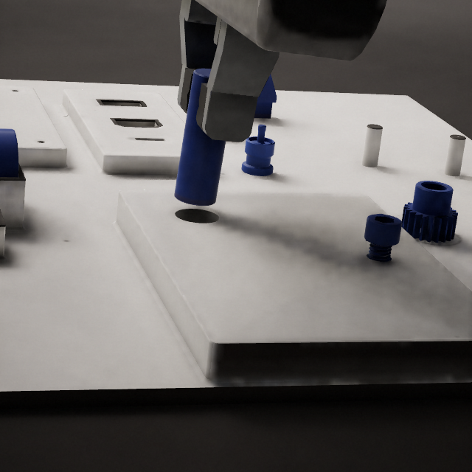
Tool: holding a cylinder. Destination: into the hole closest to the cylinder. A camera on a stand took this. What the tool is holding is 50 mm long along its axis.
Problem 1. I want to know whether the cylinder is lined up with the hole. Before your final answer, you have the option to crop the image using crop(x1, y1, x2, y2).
crop(120, 120, 250, 250)
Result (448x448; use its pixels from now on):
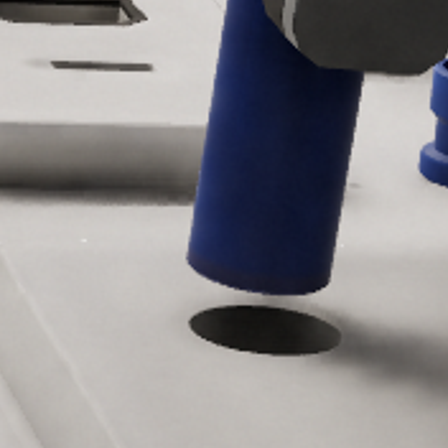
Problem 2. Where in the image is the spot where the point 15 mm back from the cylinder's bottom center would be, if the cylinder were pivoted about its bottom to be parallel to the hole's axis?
[270, 144]
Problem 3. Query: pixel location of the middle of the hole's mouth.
[265, 329]
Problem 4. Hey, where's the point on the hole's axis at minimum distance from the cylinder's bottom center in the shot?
[269, 291]
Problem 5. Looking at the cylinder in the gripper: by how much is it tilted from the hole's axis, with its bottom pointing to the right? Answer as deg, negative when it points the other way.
-3
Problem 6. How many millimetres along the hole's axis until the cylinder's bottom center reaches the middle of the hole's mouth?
4.5 mm
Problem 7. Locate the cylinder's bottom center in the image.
[257, 273]
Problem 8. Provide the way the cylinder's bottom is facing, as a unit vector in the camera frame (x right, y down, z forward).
[-0.16, 0.94, 0.30]
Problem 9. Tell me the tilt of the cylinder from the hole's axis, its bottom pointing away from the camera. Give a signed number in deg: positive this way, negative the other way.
-1
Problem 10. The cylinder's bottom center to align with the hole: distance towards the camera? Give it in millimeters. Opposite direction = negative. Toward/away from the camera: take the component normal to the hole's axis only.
6.0
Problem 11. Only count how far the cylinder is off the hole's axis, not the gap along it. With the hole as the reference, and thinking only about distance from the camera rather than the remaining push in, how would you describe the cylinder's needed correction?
Closer to the camera
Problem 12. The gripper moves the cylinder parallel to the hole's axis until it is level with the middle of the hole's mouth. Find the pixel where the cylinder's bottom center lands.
[253, 311]
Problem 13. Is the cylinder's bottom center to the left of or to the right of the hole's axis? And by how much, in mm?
1.5 mm left
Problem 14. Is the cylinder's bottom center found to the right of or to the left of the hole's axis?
Left
